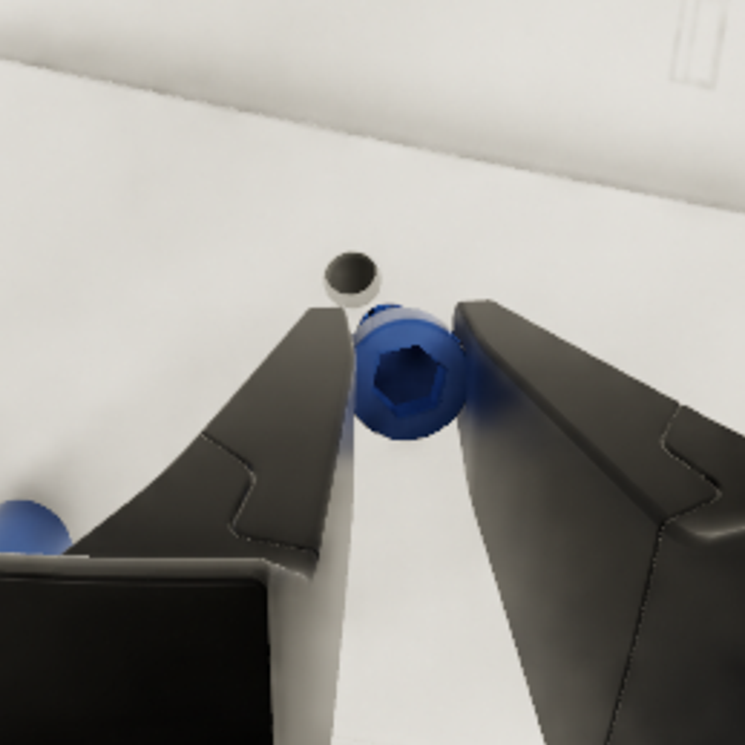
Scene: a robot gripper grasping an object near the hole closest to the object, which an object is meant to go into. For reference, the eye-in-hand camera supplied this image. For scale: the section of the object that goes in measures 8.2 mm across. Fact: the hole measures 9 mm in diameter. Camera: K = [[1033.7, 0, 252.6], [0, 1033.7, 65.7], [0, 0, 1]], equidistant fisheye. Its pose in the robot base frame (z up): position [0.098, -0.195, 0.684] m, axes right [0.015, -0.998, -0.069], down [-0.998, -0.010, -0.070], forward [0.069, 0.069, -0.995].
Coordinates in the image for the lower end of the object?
(387, 334)

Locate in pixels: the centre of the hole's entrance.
(352, 280)

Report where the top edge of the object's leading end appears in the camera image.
(387, 302)

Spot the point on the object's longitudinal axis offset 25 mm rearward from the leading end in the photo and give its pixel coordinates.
(404, 373)

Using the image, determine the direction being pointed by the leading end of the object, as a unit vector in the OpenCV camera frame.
[0.06, 0.09, 0.99]

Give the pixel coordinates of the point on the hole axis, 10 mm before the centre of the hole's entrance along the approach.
(354, 289)

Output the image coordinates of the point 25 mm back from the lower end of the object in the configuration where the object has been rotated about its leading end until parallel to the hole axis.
(402, 379)

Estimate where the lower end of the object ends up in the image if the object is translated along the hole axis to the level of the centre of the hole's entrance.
(375, 294)

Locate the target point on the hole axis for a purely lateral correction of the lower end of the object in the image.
(359, 315)

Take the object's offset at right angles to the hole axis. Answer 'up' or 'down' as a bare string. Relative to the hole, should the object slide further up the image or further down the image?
up

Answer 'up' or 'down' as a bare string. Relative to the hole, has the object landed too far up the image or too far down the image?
down

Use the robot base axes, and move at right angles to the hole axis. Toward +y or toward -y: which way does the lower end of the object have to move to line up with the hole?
+y

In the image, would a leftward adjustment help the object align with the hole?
Yes

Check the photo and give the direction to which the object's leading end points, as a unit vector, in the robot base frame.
[-0.02, 0.01, -1.00]

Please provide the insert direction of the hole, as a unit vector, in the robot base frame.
[0.00, 0.00, -1.00]

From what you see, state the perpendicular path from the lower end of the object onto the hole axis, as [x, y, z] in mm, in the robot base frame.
[2.3, 3.6, 0.0]
